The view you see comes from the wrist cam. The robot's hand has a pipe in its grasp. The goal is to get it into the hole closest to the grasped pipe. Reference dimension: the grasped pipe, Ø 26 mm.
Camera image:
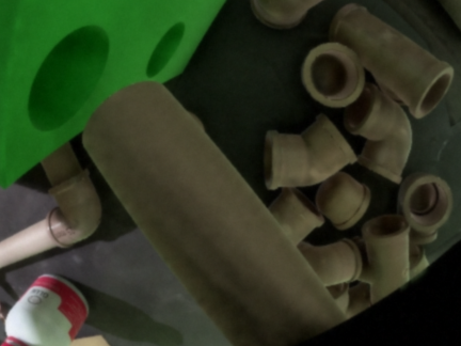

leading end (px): (126, 119)
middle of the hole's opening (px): (71, 79)
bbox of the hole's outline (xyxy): [28, 25, 109, 131]
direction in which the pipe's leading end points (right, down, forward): [-0.61, -0.78, 0.11]
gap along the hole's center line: 15.7 mm
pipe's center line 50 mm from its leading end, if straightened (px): (281, 221)
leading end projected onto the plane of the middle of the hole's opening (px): (81, 91)
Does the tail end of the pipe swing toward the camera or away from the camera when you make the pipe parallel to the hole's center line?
away
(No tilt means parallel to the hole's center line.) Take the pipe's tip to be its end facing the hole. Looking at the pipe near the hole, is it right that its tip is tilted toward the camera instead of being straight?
No
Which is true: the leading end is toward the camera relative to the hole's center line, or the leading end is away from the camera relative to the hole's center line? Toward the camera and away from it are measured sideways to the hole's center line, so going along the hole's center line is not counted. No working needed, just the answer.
away
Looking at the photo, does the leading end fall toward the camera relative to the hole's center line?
no
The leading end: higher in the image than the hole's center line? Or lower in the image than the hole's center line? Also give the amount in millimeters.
lower, 1.4 mm
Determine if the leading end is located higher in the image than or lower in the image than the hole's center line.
lower
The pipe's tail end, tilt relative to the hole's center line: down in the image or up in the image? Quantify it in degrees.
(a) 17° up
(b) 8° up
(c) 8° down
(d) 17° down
d
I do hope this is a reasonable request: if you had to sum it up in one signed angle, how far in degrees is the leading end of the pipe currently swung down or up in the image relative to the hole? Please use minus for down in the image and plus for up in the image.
+17°
